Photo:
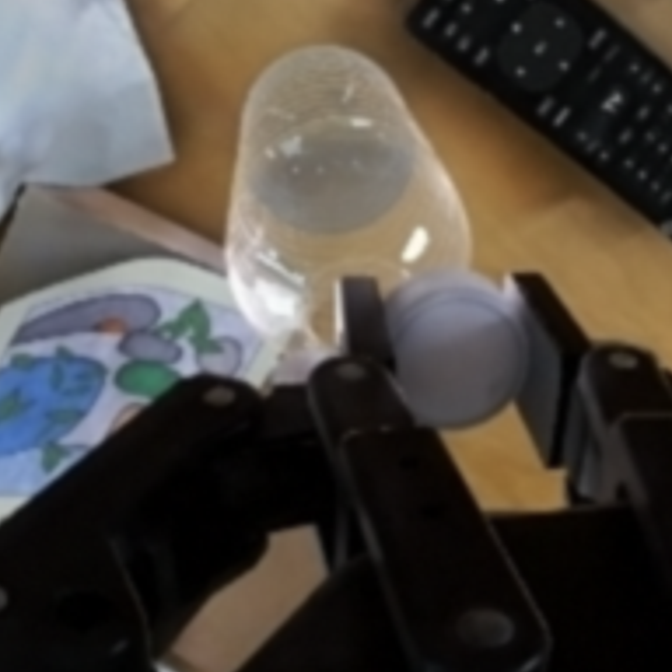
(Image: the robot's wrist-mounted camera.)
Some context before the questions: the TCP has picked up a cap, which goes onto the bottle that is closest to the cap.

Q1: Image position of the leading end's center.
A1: [443, 341]
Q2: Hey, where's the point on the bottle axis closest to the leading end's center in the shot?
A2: [372, 380]
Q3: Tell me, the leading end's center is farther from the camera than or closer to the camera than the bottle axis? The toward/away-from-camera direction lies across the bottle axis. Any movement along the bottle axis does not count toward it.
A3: closer
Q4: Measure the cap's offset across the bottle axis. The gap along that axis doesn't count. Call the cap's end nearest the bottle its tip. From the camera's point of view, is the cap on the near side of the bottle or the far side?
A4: The near side.
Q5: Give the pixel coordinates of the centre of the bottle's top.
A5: [360, 316]
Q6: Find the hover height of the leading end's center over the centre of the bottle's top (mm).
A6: 27.7 mm
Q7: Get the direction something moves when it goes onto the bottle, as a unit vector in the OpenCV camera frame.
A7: [-0.03, -0.33, 0.94]
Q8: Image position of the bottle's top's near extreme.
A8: [343, 259]
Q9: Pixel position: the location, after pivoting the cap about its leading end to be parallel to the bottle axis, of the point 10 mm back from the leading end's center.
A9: [453, 367]
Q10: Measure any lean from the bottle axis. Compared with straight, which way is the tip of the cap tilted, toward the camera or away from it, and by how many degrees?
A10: Away from the camera, 8°
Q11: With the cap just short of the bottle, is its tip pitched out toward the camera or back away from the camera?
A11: Back away from the camera
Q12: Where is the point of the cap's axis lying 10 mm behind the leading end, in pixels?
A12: [453, 360]
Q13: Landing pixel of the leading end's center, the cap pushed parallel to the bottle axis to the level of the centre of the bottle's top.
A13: [421, 281]
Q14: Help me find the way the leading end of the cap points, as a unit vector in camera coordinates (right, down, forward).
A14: [-0.03, -0.20, 0.98]
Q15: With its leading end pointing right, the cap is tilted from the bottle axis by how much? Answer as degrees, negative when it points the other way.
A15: -2
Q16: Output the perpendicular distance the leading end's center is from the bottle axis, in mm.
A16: 15.2 mm
